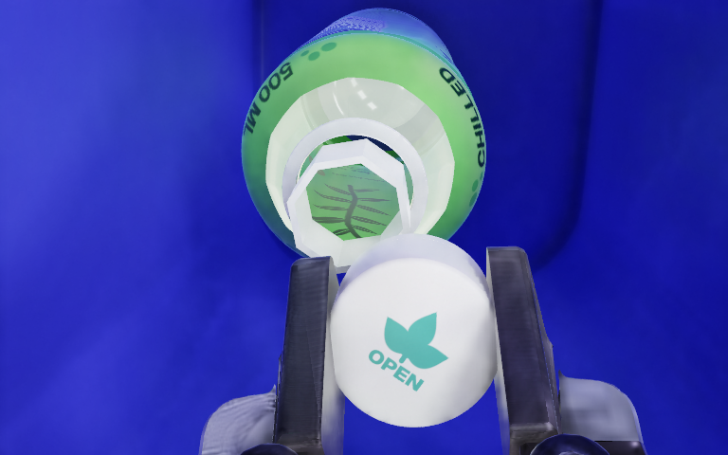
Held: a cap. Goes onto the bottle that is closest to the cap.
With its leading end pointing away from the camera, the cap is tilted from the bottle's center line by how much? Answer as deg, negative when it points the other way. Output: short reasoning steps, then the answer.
If it were straight, the cap would be seen about 24° from end-on
It's seen about 16° from end-on
Its rear end leans 24 - 16 = 8° toward the camera, so its leading end points away from the camera
So: 8
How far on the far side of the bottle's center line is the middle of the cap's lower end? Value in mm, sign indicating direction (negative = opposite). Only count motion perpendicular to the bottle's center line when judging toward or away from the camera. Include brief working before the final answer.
Leading end at [414, 309], bottle at [348, 216]
Gap along the axis ≈ 8.7 mm
Pushed straight on, it lands at [413, 292]
Its miss has a component of 70.4 px away from the camera
Scale that way ≈ 4.71 px/mm
Offset = 70.4 / 4.71 = 14.9 mm
So: 14.9
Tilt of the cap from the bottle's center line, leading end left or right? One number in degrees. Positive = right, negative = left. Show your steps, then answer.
Leading end at [414, 309]
20 mm back along its center line: [412, 343]
If it were straight, that would be at [415, 358]
The difference has a component of 4.8 px left
At about 6.01 px/mm, that's 4.8 / 6.01 = 0.8 mm
Its rear end leans asin(0.8 / 20) = 2° that way, so its leading end points right
So: 2
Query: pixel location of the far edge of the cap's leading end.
[407, 383]
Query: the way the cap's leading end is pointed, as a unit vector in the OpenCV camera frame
[0.08, -0.18, 0.98]
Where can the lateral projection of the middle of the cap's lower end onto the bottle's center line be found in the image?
[345, 229]
